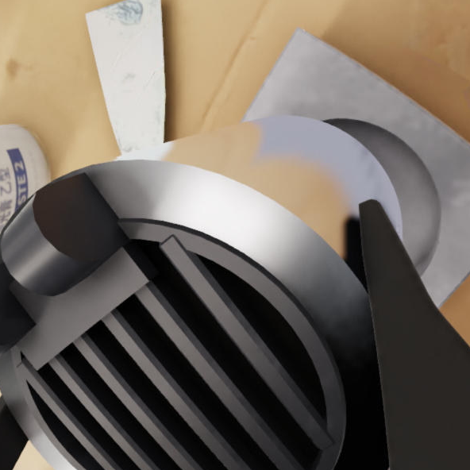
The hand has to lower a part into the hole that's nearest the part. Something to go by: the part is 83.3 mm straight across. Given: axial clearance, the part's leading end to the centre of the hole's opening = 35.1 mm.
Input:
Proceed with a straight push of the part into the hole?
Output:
No. Tilt the part's back end 5° left, pivoting on its leading end. Move the part 13.8 mm right and 1.8 mm down in the image. Then guide it straight in.
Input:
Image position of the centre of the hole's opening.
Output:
[342, 217]
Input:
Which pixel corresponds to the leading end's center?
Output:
[287, 229]
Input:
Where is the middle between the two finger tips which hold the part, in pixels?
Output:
[195, 288]
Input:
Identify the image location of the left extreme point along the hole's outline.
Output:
[249, 207]
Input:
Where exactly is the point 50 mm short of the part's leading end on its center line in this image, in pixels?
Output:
[249, 279]
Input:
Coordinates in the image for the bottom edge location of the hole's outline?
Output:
[334, 308]
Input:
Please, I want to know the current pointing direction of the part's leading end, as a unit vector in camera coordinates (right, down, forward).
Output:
[0.31, -0.42, 0.85]
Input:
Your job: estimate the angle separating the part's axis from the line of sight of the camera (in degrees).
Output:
20°
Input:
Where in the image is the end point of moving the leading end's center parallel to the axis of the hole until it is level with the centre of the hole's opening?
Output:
[311, 209]
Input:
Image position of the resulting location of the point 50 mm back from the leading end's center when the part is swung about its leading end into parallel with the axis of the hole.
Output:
[235, 274]
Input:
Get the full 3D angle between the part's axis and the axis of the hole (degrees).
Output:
5°
